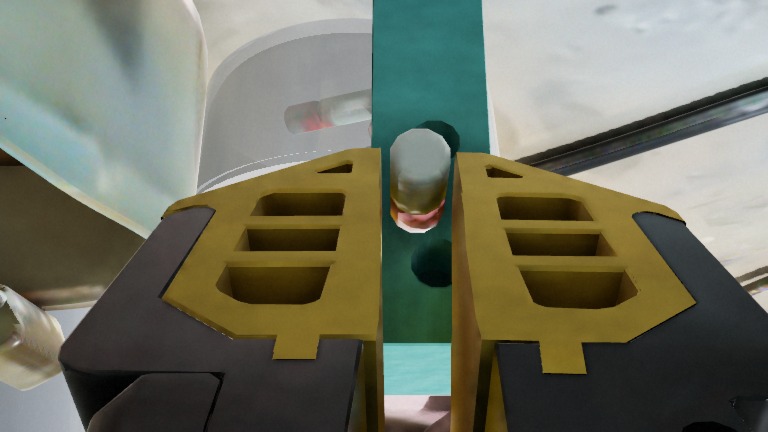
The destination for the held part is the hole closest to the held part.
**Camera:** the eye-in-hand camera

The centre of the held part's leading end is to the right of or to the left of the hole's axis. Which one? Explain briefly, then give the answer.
Leading end at (416, 210), hole at (437, 262)
Gap along the axis ≈ 10.1 mm
Pushed straight in, it lands at (415, 237)
Its miss has a component of 24.9 px to the left
Scale that way ≈ 6.05 px/mm
Offset = 24.9 / 6.05 = 4.1 mm
Answer: Left
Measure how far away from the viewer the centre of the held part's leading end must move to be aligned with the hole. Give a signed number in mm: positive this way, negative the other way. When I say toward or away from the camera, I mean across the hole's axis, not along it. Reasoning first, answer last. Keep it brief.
Leading end at (416, 210), hole at (437, 262)
Gap along the axis ≈ 10.1 mm
Pushed straight in, it lands at (415, 237)
Its miss has a component of 23.4 px away from the viewer
Scale that way ≈ 5.52 px/mm
Offset = 23.4 / 5.52 = 4.2 mm
Answer: -4.2
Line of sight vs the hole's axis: 23 degrees
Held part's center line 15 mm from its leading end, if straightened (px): (419, 163)
